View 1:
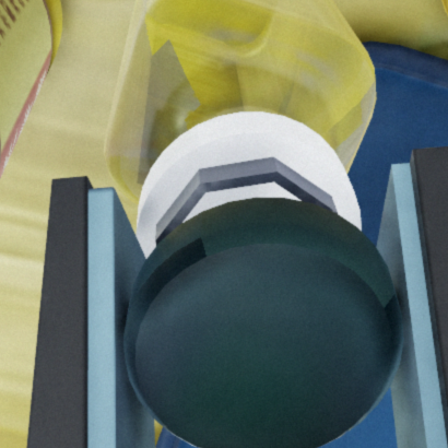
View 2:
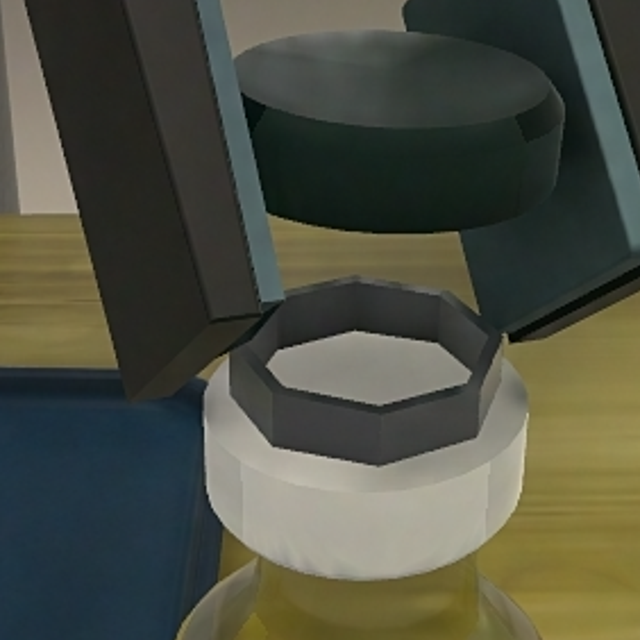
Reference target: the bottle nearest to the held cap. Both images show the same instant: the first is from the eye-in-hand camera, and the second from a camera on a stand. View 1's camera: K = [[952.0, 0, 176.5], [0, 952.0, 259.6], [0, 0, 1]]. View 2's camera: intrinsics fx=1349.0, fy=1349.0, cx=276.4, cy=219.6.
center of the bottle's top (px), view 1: [251, 260]
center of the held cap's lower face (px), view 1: [260, 317]
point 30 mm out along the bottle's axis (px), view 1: [268, 383]
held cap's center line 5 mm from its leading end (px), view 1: [261, 339]
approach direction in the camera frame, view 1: [0.01, -0.45, 0.89]
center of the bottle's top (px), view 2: [366, 338]
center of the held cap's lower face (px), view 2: [380, 167]
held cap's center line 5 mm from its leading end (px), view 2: [384, 116]
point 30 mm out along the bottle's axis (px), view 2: [375, 45]
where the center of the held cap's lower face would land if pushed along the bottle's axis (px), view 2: [374, 347]
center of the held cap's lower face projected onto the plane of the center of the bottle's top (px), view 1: [250, 248]
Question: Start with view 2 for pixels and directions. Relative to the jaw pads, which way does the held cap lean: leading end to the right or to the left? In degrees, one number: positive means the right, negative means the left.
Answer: 0
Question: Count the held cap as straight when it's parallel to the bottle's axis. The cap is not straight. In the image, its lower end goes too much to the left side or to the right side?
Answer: left
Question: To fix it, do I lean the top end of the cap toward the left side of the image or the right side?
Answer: Left side
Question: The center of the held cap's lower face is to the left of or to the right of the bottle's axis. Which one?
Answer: right
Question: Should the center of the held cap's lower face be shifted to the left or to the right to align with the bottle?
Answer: left
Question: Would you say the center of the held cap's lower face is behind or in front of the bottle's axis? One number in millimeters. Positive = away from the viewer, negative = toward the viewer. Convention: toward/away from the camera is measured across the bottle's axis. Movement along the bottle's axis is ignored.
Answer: -2
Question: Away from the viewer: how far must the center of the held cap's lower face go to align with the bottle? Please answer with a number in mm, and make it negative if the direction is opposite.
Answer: 2
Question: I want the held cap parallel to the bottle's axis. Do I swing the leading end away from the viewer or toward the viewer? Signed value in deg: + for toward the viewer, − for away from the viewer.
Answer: -1
